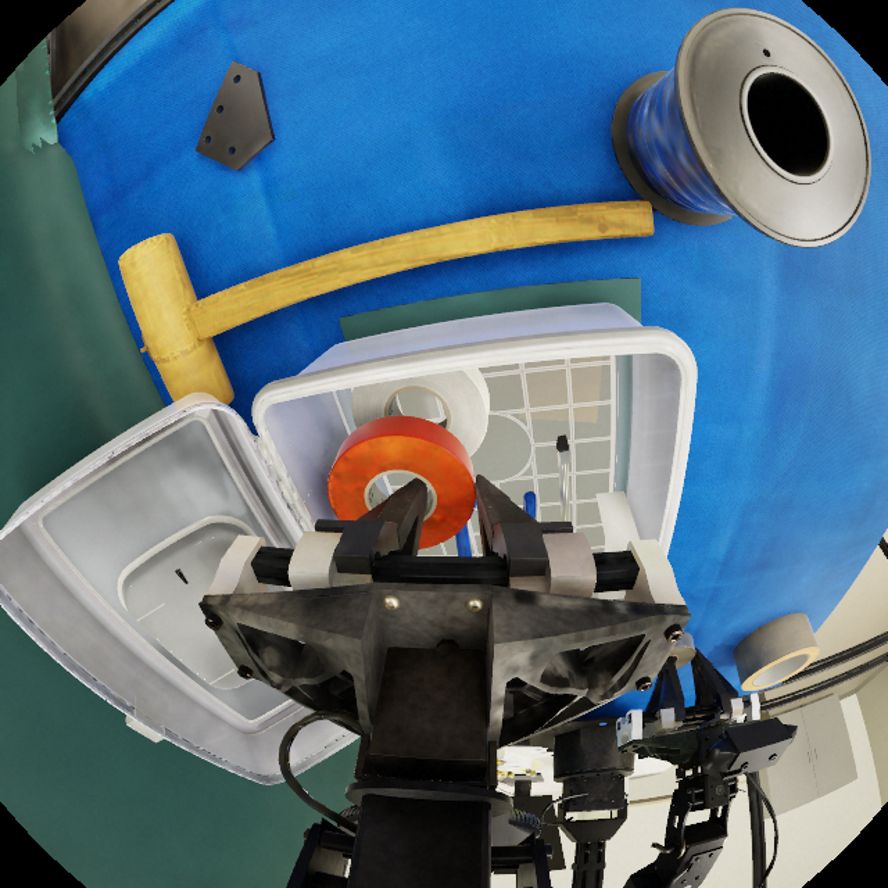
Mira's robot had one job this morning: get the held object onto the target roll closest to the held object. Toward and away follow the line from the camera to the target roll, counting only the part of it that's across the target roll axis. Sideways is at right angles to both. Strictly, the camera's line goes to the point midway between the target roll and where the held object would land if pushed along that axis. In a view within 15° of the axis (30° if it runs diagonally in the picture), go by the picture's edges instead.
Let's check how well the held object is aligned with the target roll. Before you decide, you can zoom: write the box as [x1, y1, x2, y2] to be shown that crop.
[220, 230, 560, 570]
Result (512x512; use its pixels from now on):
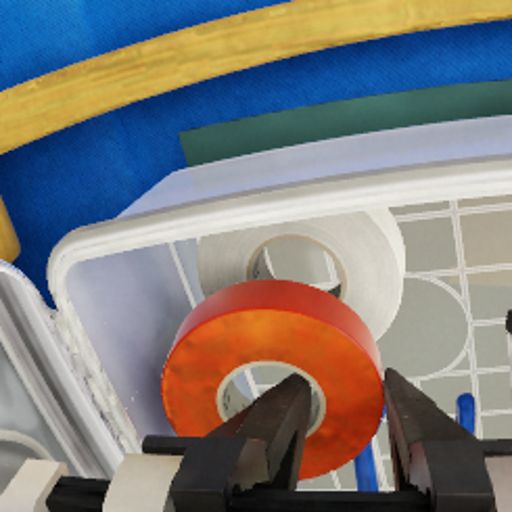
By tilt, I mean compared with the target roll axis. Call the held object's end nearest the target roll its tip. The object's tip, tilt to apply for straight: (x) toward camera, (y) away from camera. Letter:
x
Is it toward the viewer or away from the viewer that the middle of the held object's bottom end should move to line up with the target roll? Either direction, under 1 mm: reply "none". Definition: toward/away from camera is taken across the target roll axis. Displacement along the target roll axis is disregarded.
Toward
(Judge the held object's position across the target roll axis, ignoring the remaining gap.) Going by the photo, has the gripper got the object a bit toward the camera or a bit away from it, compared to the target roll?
A bit away from the camera, 26.7 mm.
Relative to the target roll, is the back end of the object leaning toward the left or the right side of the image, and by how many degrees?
Toward the right side, 8 degrees
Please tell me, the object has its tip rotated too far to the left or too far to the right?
Too far to the left.
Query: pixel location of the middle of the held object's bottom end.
(275, 371)
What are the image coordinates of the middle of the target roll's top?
(295, 280)
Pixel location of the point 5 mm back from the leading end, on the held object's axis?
(274, 380)
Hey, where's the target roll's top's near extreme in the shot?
(333, 188)
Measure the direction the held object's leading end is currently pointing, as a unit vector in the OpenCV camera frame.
[0.00, -0.52, 0.85]
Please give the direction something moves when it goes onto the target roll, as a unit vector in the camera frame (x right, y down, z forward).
[0.16, -0.55, 0.82]
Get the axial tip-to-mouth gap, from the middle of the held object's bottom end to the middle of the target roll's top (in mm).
17.7 mm
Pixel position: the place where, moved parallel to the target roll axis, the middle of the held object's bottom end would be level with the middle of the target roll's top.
(286, 342)
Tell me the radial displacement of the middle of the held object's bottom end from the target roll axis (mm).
27.2 mm
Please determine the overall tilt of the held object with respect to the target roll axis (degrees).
9°
